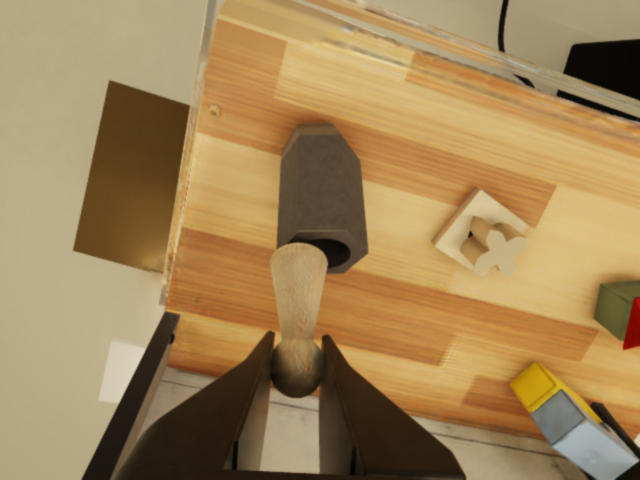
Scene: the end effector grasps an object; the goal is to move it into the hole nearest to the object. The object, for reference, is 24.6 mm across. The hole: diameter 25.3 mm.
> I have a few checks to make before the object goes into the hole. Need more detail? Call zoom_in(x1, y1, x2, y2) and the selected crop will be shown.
zoom_in(170, 210, 440, 480)
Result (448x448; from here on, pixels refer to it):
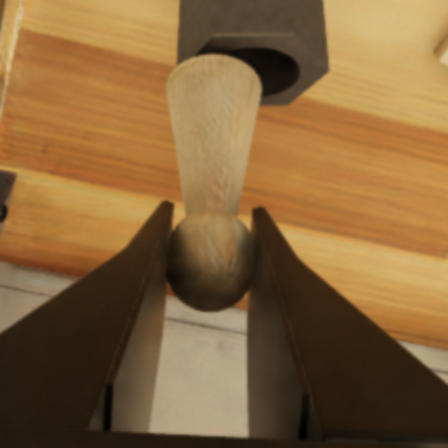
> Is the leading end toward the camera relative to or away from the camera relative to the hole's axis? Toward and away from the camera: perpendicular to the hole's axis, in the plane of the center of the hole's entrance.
Toward
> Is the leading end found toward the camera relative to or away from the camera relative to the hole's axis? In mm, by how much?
Toward, 3.4 mm
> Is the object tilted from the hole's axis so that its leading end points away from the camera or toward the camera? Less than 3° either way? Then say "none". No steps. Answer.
Away
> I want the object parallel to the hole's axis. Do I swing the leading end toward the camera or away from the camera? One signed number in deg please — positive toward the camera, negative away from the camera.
14
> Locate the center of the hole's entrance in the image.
(252, 73)
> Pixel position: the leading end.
(214, 87)
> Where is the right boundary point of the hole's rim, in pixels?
(299, 73)
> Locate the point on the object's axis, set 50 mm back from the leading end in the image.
(210, 256)
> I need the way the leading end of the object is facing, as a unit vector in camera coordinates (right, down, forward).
[-0.02, -0.67, 0.74]
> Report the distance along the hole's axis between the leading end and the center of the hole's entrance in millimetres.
6.4 mm
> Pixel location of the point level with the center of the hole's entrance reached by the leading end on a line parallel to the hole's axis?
(214, 66)
